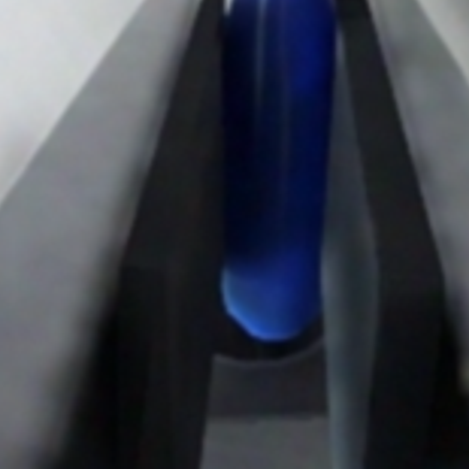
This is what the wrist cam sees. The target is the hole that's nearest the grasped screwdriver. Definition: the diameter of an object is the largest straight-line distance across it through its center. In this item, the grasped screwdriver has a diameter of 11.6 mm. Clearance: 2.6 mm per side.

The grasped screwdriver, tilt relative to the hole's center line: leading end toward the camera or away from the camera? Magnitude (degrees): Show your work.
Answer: If it were straight, the grasped screwdriver would be seen about 53° from end-on
It's seen about 44° from end-on
Its rear end leans 53 - 44 = 9° toward the camera, so its leading end points away from the camera
Answer: Away, 9 degrees
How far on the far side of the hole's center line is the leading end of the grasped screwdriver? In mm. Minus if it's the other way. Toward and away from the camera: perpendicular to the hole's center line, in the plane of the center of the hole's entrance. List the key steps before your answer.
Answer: Leading end at [273, 314], hole at [262, 316]
Gap along the axis ≈ 4.1 mm
Pushed straight in, it lands at [276, 342]
Its miss has a component of 26.8 px toward the camera
Scale that way ≈ 5.18 px/mm
Offset = 26.8 / 5.18 = 5.2 mm
Answer: -5.2
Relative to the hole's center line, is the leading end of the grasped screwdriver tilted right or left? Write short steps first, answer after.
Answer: Leading end at [273, 314]
30 mm back along its center line: [281, 89]
If it were straight, that would be at [252, 68]
The difference has a component of 26.3 px right
At about 10.5 px/mm, that's 26.3 / 10.5 = 2.5 mm
Its rear end leans asin(2.5 / 30) = 5° that way, so its leading end points left
Answer: Left
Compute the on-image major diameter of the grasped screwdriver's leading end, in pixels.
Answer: 84 px
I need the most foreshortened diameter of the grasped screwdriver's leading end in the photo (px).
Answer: 60 px
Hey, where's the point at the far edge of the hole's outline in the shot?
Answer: [259, 277]
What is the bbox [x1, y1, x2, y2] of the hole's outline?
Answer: [193, 277, 331, 361]
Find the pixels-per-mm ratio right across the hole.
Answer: 8.2
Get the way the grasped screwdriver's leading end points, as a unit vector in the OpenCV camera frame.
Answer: [-0.03, 0.76, 0.65]
